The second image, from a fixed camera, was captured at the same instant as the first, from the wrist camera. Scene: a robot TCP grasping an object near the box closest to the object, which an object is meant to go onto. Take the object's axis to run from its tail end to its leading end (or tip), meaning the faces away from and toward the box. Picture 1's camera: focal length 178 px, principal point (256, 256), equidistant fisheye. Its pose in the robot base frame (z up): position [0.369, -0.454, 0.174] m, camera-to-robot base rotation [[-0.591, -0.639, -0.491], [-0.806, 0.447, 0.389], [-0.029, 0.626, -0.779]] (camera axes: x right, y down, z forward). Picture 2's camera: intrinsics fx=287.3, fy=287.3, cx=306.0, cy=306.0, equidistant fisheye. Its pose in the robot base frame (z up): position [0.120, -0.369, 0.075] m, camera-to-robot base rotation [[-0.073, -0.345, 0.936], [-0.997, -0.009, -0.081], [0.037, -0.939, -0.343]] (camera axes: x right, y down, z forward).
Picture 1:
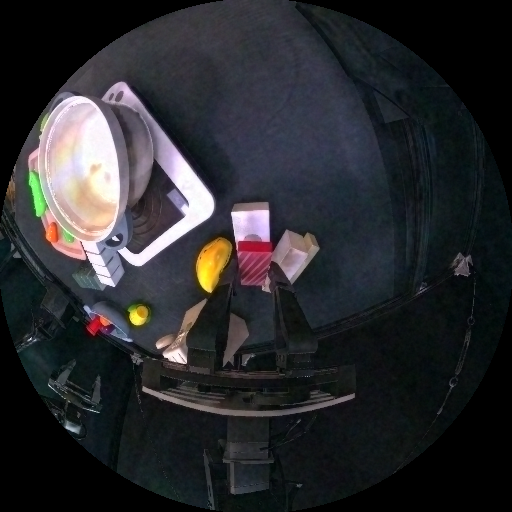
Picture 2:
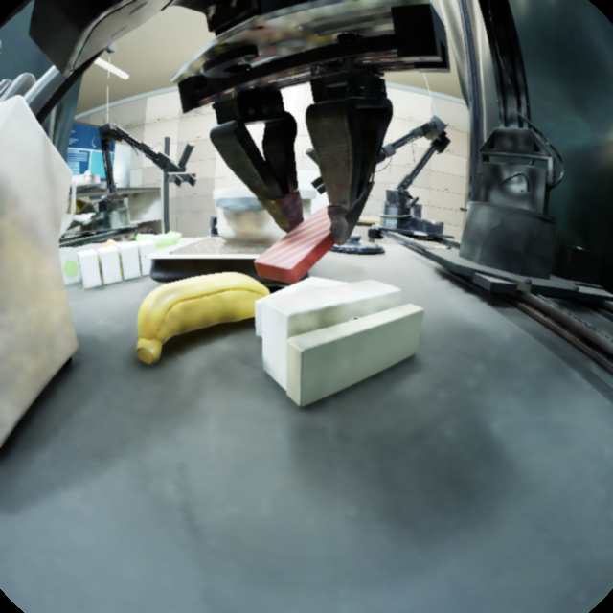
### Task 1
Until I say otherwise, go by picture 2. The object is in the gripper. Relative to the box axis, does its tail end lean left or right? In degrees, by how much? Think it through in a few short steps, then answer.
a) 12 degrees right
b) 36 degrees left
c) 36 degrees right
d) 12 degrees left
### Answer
Leading end at (314, 244)
10 mm back along its center line: (311, 229)
If it were straight, that would be at (314, 227)
The difference has a component of 3.5 px left
At about 1.75 px/mm, that's 3.5 / 1.75 = 2.0 mm
Its tail end leans asin(2.0 / 10) = 12° that way, so its leading end points right
So: d
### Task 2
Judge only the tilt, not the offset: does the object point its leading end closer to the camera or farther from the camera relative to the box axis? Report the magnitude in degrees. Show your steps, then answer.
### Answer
If it were straight, the object would be seen about 82° from end-on
It's seen about 62° from end-on
Its tail end leans 82 - 62 = 20° closer to the camera, so its leading end points farther from the camera
So: 20 degrees farther
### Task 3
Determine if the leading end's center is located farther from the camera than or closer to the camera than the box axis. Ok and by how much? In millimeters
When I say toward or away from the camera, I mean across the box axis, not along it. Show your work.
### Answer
Picture 2: leading end at (314, 244), box at (311, 289)
Picture 1: leading end at (253, 263), box at (252, 242)
Let g be the gap along the axis, d the offset away from picture 2's camera, and s the offset to the right in picture 2
s ≈ 0.5 mm
In picture 2 it looks 26.7 mm out along the axis: 0.96 g + 0.29 d = 26.7
In picture 1 it looks 18.4 mm out along the axis: 0.57 g - 0.68 d - 0.47 s = 18.4
Solving: g = 28.8 mm, d = -3.3 mm
So: 3.3 mm closer
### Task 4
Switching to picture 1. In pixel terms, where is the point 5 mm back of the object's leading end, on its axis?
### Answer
(253, 268)
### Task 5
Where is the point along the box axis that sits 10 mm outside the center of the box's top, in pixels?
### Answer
(252, 248)
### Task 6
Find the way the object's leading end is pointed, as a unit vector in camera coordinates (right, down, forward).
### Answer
[0.02, -0.89, 0.46]
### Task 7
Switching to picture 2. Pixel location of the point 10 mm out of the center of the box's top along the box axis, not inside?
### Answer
(312, 273)
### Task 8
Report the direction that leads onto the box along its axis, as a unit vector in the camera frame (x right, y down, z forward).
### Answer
[-0.04, 0.94, 0.34]
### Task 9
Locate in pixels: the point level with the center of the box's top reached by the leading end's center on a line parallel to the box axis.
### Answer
(312, 291)
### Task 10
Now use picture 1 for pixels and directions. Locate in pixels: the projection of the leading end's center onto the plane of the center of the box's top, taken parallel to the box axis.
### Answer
(254, 244)
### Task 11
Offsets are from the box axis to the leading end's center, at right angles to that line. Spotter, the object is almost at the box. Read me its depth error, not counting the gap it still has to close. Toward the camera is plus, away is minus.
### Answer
-2.5 mm
